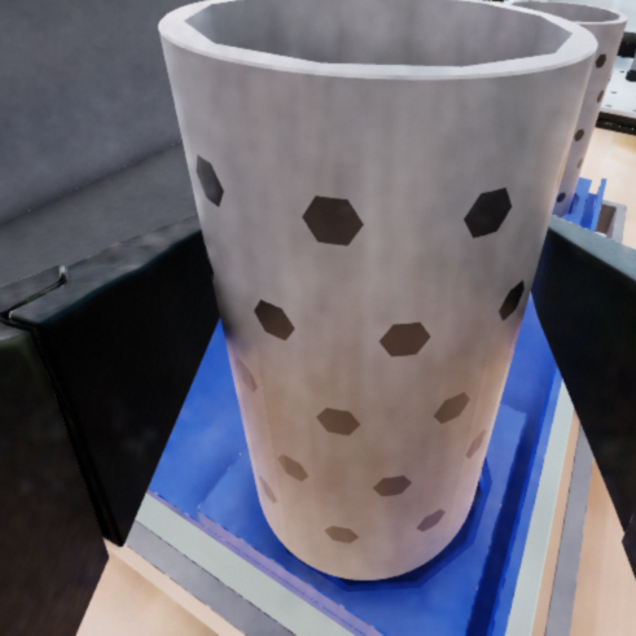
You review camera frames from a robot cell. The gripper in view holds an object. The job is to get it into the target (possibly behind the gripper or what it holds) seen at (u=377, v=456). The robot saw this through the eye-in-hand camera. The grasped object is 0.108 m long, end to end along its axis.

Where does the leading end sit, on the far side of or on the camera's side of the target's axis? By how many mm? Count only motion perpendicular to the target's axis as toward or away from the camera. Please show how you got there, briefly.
Leading end at (367, 451), target at (377, 456)
Gap along the axis ≈ 16.3 mm
Pushed straight in, it lands at (367, 482)
Its miss has a component of 26.3 px towards the camera
Scale that way ≈ 3.41 px/mm
Offset = 26.3 / 3.41 = 7.7 mm
So: camera's side, 7.7 mm

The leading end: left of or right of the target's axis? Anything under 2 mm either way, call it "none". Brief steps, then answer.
Leading end at (367, 451), target at (377, 456)
Gap along the axis ≈ 16.3 mm
Pushed straight in, it lands at (367, 482)
Its miss has a component of 9.6 px left
Scale that way ≈ 3.4 px/mm
Offset = 9.6 / 3.4 = 2.8 mm
So: left

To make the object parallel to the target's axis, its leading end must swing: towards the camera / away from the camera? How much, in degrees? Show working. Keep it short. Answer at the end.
If it were straight, the object would be seen about 29° from end-on
It's seen about 31° from end-on
Its back end leans 31 - 29 = 2° away from the camera, so its leading end points towards the camera
So: away, 2°

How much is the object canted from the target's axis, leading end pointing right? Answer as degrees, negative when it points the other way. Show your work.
Leading end at (367, 451)
50 mm back along its center line: (372, 316)
If it were straight, that would be at (371, 319)
The difference has a component of 0.1 px right
At about 4.8 px/mm, that's 0.1 / 4.8 = 0.0 mm
Its back end leans asin(0.0 / 50) = 0° that way
So: 0

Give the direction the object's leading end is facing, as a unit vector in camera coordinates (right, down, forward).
[-0.04, 0.84, 0.54]
